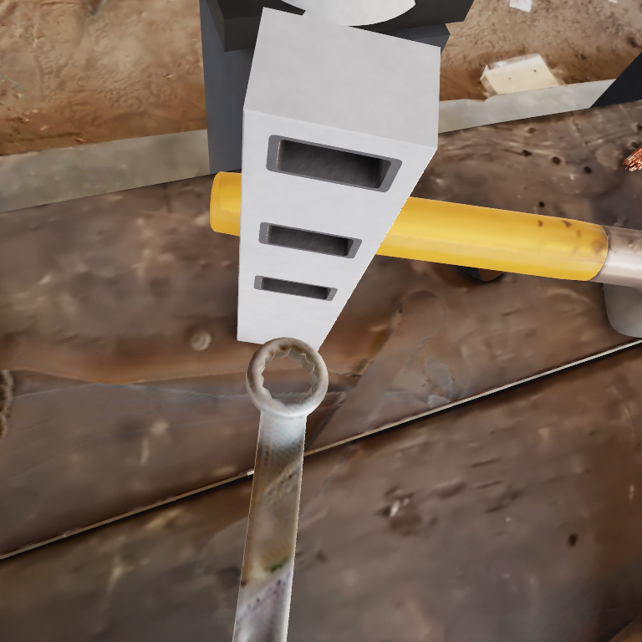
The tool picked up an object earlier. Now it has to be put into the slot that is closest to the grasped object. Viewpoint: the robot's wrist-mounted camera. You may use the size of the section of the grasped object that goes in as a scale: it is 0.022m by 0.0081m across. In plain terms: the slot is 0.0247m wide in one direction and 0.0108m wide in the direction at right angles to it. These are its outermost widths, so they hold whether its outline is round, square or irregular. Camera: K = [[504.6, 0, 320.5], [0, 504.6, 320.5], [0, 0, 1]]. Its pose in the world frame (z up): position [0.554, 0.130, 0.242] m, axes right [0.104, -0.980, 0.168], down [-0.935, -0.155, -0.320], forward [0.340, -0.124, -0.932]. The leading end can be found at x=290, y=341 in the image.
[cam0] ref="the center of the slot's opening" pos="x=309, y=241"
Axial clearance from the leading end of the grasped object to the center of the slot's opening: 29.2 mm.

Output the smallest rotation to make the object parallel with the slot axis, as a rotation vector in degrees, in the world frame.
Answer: [0, -3, 0]
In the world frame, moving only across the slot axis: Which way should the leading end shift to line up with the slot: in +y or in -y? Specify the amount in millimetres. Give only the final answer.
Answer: -y, 1.3 mm
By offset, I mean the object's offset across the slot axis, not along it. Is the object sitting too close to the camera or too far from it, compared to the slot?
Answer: Too far
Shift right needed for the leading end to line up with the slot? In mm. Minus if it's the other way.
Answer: 1.7
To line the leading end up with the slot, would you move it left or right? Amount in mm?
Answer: Right, 1.7 mm
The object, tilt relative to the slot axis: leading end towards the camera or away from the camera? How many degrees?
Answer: Away, 3 degrees
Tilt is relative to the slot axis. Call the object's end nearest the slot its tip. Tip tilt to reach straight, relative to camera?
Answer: 3° toward the camera.
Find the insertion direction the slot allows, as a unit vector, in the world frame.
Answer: [1.00, 0.00, 0.00]
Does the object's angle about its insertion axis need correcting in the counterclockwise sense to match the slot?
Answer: Yes.
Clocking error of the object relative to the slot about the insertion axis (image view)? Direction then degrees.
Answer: CW 3 deg
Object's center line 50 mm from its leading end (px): x=265, y=532
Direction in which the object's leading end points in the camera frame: [0.10, -0.92, 0.38]
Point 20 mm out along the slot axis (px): x=301, y=304
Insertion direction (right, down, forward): [0.10, -0.93, 0.34]
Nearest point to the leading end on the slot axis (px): x=297, y=335
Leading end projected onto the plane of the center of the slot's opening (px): x=302, y=249
